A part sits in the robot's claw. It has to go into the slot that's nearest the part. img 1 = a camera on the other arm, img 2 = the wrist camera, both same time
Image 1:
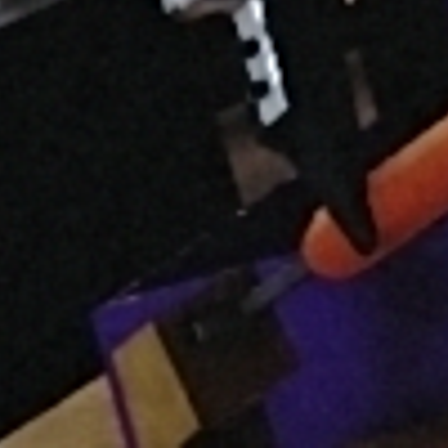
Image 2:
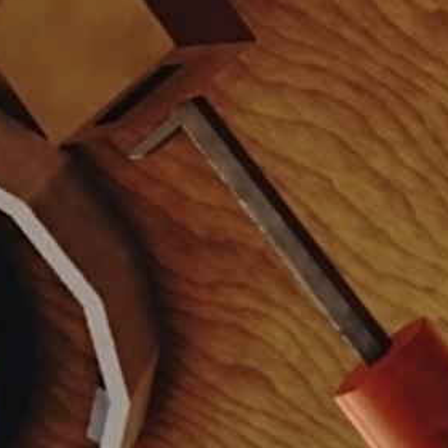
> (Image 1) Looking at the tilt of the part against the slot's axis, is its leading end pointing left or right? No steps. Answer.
left
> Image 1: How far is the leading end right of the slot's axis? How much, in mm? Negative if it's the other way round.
1.7
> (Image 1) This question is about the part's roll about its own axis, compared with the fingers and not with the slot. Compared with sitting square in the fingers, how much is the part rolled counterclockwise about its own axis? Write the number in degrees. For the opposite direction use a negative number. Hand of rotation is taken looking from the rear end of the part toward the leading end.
6
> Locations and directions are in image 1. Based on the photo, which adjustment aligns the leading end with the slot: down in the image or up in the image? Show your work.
Leading end at (224, 320), slot at (212, 316)
Gap along the axis ≈ 5.4 mm
Pushed straight in, it lands at (214, 328)
Its miss has a component of 10.4 px down in the image
Scale that way ≈ 4.56 px/mm
Offset = 10.4 / 4.56 = 2.3 mm
Answer: up
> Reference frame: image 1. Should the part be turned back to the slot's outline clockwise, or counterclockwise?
counterclockwise
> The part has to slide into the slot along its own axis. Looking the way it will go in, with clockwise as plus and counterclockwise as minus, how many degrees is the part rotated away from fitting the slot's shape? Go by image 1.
+3°
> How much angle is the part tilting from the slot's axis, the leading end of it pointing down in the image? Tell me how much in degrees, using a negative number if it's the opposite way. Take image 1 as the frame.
-1
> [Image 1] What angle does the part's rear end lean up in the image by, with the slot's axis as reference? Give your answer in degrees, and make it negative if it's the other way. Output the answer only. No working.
-1
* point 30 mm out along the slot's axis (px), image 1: (266, 271)
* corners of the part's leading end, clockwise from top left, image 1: (191, 325), (248, 296), (255, 315), (199, 344)
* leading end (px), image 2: (164, 122)
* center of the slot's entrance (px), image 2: (138, 94)
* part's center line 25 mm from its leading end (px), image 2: (259, 247)
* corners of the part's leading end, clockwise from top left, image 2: (124, 151), (190, 97), (203, 94), (139, 147)
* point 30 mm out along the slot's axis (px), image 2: (249, 250)
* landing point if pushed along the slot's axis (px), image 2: (145, 95)
